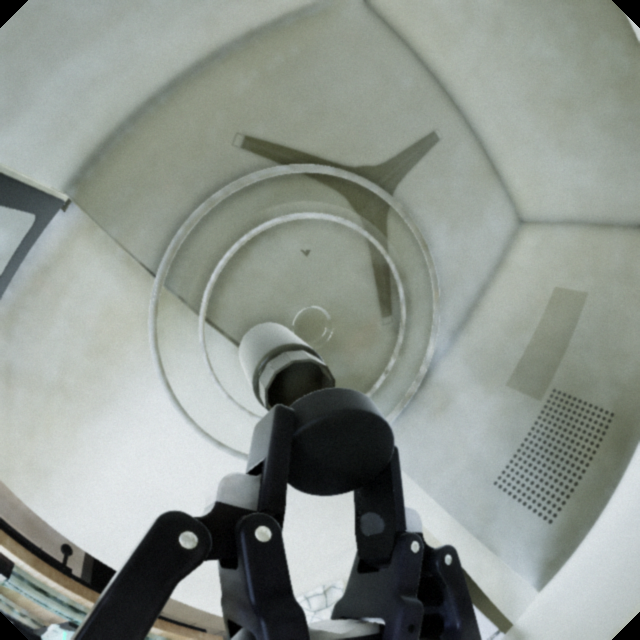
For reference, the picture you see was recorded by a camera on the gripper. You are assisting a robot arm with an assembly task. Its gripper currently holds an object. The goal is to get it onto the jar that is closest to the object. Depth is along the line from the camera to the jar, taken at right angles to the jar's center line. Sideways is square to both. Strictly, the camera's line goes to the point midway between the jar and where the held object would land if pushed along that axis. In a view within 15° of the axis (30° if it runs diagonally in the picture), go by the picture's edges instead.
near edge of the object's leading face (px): (300, 395)
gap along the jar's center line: 33.0 mm
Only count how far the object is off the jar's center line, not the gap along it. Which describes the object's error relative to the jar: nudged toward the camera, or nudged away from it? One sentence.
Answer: It's nudged away from the camera.
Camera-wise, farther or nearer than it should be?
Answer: Farther
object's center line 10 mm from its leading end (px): (334, 447)
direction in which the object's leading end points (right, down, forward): [-0.20, -0.30, 0.93]
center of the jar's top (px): (301, 394)
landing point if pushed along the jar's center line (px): (301, 396)
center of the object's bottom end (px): (328, 431)
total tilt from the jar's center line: 12°
